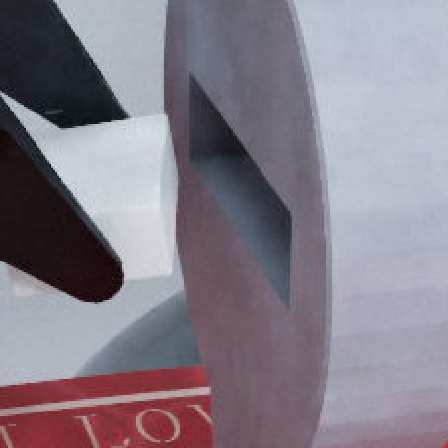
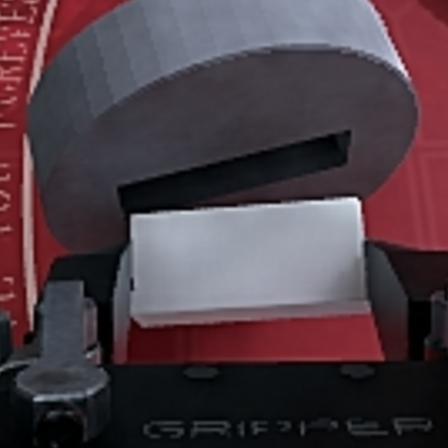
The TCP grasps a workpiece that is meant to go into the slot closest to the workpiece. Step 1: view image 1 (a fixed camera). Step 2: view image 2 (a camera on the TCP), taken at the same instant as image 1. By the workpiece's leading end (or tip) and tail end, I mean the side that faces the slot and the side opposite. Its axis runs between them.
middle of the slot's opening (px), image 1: [237, 186]
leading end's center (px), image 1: [169, 190]
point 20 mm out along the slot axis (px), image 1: [105, 200]
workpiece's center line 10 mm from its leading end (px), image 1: [102, 201]
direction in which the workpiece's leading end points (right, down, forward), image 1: [0.99, -0.15, -0.07]
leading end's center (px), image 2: [245, 213]
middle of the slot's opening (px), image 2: [236, 175]
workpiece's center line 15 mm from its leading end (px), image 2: [248, 280]
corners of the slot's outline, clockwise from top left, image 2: [116, 186], [352, 129], [346, 164], [122, 220]
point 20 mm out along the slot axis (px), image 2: [262, 251]
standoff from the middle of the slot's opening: 1.02 cm
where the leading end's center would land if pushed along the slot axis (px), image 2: [233, 175]
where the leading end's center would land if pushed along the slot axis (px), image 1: [236, 183]
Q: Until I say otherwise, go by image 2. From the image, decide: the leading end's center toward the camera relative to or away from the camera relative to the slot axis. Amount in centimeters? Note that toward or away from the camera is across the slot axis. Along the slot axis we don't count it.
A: 0.03 cm toward
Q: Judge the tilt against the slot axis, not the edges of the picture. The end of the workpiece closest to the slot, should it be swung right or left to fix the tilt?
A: It should be swung left.
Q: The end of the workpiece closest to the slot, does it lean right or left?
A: It leans right.
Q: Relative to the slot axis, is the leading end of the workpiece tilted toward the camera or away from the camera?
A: toward
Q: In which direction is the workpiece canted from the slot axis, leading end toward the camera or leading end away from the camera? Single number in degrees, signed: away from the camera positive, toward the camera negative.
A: -8
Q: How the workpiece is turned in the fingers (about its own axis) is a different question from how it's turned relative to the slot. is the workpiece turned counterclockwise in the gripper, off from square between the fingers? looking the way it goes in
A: yes
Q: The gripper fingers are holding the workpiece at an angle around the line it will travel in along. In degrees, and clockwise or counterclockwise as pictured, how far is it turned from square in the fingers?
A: 10 degrees, counterclockwise
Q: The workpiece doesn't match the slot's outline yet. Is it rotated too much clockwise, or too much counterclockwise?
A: It's rotated too much counterclockwise.
